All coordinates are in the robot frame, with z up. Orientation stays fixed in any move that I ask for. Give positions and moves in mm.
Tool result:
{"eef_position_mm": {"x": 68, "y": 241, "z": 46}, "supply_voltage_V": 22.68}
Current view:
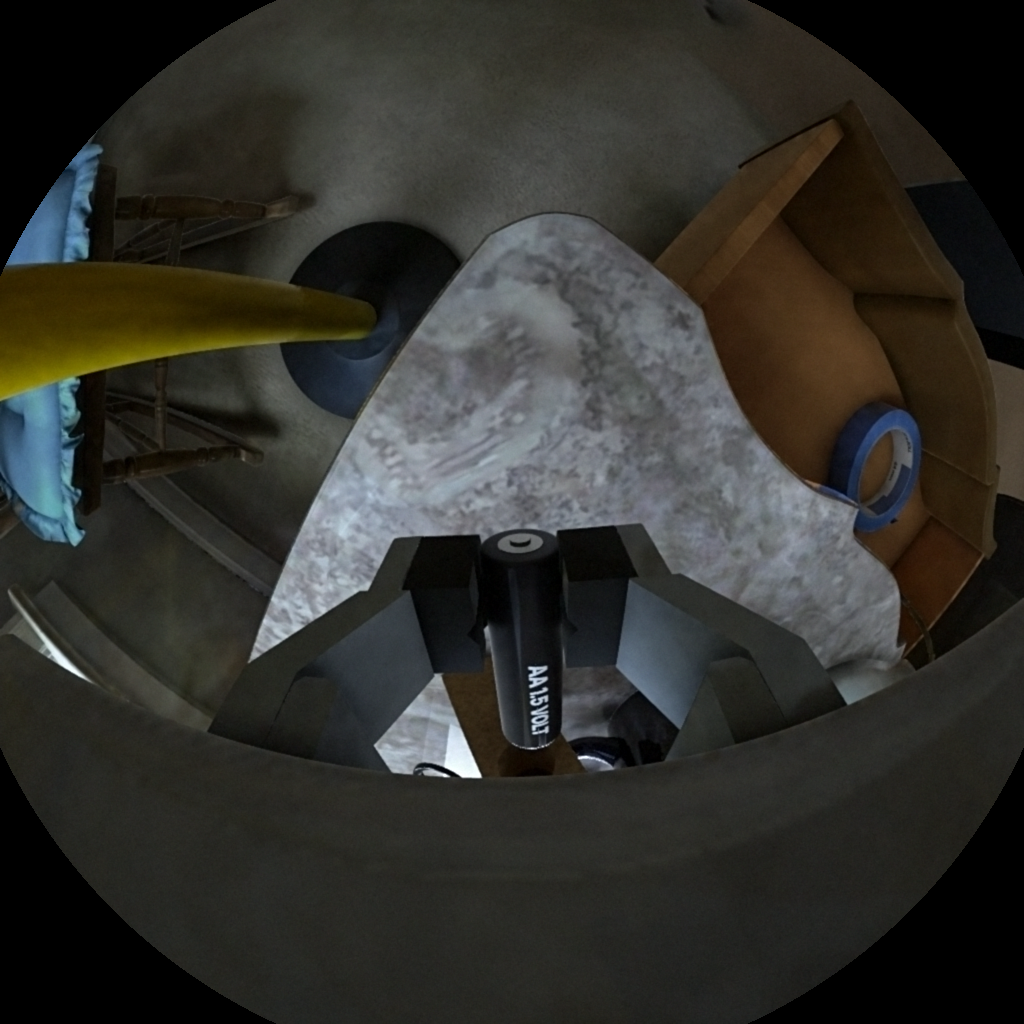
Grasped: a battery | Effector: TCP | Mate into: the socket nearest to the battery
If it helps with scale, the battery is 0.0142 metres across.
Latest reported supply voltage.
22.68 V
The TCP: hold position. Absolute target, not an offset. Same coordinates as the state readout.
{"x": 68, "y": 241, "z": 46}
